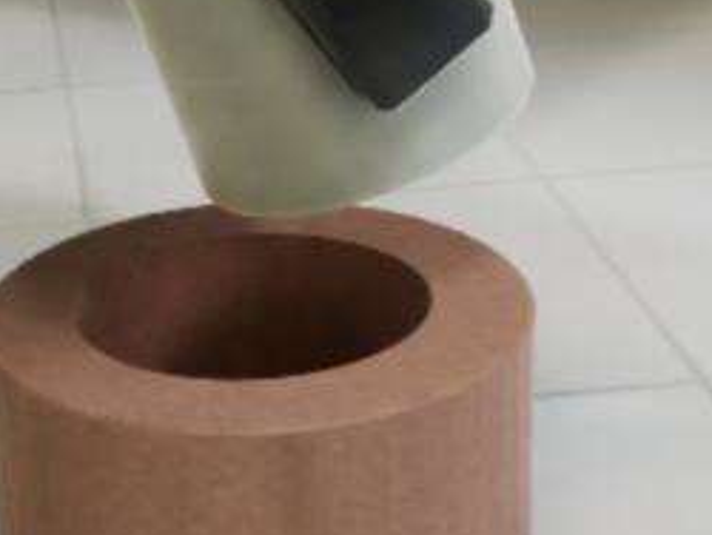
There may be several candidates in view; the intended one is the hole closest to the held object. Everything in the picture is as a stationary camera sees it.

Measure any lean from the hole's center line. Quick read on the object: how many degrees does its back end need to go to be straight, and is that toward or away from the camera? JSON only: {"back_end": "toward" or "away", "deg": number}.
{"back_end": "away", "deg": 4}
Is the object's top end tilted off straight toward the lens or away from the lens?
Toward the lens, 4 degrees.
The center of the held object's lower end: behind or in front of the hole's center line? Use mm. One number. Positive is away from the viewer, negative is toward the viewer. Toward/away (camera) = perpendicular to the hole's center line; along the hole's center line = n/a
20.6
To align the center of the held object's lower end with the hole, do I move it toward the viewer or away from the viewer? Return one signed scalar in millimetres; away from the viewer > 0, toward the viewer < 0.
-20.6
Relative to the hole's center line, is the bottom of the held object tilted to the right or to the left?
right
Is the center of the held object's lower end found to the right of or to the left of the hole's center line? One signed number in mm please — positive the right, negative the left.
19.6
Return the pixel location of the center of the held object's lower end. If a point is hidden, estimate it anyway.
(364, 128)
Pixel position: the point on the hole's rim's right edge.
(431, 294)
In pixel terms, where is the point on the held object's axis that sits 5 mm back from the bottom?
(354, 101)
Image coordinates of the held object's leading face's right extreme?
(533, 71)
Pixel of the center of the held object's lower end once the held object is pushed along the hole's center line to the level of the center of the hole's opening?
(367, 246)
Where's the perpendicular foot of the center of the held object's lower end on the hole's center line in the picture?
(243, 176)
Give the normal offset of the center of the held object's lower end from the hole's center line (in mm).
28.4
